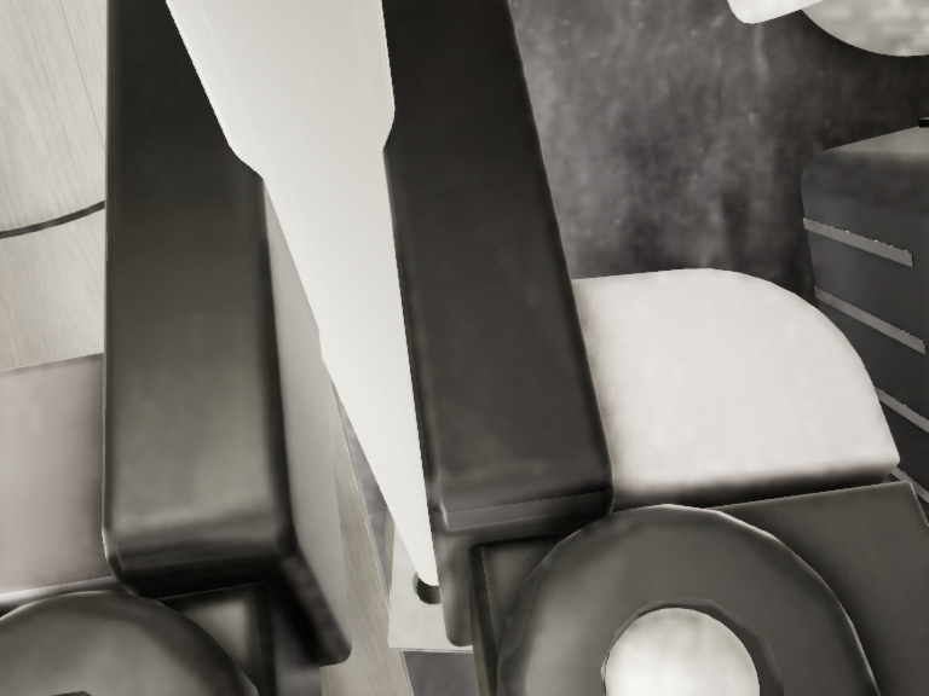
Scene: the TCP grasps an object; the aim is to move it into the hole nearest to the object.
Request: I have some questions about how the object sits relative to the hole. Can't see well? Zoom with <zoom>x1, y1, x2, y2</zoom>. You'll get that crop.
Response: <zoom>350, 510, 480, 640</zoom>
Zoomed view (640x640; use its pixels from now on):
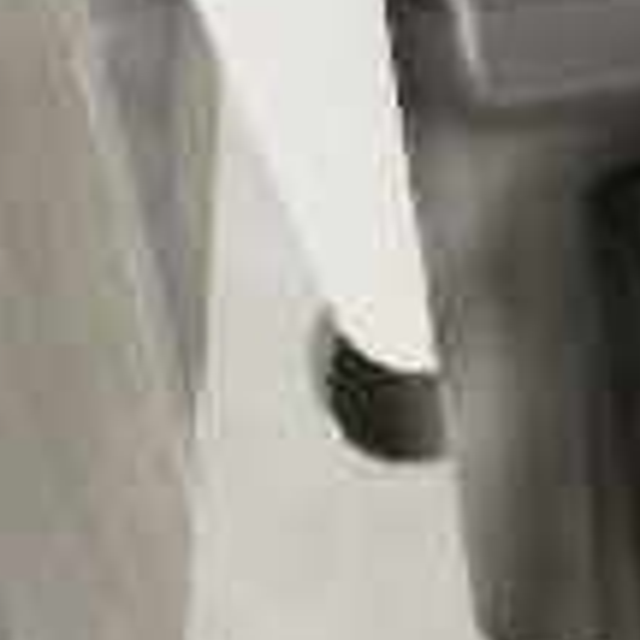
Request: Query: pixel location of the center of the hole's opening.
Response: (411, 358)
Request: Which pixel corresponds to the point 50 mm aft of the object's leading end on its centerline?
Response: (370, 114)
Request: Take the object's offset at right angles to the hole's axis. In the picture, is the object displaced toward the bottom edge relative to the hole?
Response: No
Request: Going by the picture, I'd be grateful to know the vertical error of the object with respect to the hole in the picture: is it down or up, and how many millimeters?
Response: Up, 2.1 mm
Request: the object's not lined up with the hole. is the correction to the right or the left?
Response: to the left
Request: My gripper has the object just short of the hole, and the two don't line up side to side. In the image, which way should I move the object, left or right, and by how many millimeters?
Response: Left, 1.0 mm
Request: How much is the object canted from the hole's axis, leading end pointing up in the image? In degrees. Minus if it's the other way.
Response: -1
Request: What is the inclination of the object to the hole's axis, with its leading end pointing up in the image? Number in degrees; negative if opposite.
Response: -1
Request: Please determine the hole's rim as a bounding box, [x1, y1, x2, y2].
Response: [308, 254, 513, 464]
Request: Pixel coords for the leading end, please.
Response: (416, 279)
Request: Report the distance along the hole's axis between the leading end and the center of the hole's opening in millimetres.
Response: Unclear from nearly end-on: probably 6 to 31 mm. A look from the side would settle it.
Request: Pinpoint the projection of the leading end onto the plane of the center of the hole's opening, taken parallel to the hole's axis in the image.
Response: (433, 313)
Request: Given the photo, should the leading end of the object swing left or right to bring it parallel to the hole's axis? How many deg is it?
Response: Right, 1°
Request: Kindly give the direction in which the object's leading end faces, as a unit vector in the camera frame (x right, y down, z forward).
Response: [0.00, 0.31, 0.95]
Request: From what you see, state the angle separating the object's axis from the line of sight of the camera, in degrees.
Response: 7°
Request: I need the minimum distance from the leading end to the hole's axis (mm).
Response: 2.3 mm
